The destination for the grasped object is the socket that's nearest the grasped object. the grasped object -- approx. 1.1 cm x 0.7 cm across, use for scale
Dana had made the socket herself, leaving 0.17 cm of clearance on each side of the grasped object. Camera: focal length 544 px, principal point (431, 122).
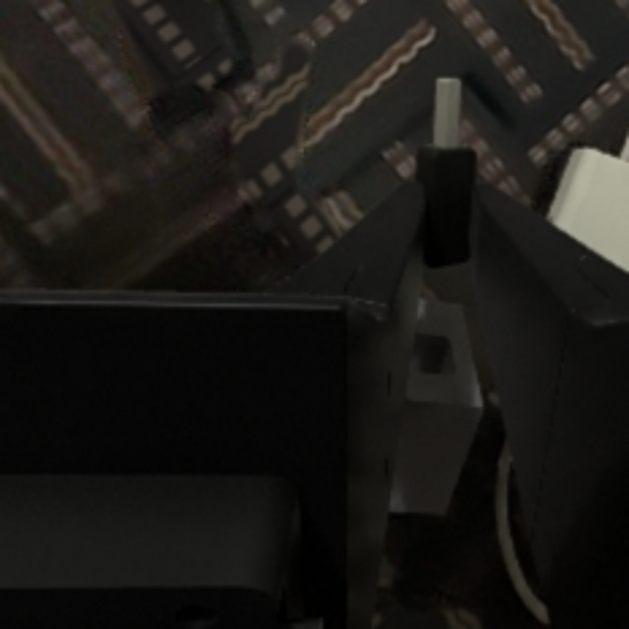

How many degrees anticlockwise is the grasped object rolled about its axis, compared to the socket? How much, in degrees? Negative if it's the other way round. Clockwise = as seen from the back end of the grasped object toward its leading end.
23
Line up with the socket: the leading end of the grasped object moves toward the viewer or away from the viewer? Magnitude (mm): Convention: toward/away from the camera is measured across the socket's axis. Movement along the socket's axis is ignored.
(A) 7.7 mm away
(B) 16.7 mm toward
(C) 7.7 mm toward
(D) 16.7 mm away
C
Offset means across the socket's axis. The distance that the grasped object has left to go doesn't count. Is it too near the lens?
No
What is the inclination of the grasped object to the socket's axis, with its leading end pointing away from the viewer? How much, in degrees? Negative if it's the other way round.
-11
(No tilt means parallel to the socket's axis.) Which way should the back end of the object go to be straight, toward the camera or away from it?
Toward the camera, by 11°.
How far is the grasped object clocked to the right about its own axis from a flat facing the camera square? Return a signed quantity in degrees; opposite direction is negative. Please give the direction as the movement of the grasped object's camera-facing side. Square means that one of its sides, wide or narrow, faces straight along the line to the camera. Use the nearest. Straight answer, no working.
33
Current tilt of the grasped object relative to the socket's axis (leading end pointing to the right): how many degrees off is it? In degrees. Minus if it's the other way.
13
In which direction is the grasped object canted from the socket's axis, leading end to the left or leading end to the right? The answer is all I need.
right
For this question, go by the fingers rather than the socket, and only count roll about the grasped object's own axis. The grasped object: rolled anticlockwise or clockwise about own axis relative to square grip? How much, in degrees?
28° anticlockwise
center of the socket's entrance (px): (419, 351)
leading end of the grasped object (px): (441, 261)
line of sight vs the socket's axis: 47°
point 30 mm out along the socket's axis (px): (456, 227)
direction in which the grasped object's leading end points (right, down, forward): [-0.04, 0.99, 0.15]
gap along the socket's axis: 16.8 mm
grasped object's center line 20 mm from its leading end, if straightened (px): (466, 175)
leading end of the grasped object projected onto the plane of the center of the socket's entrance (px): (422, 325)
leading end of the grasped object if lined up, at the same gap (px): (439, 285)
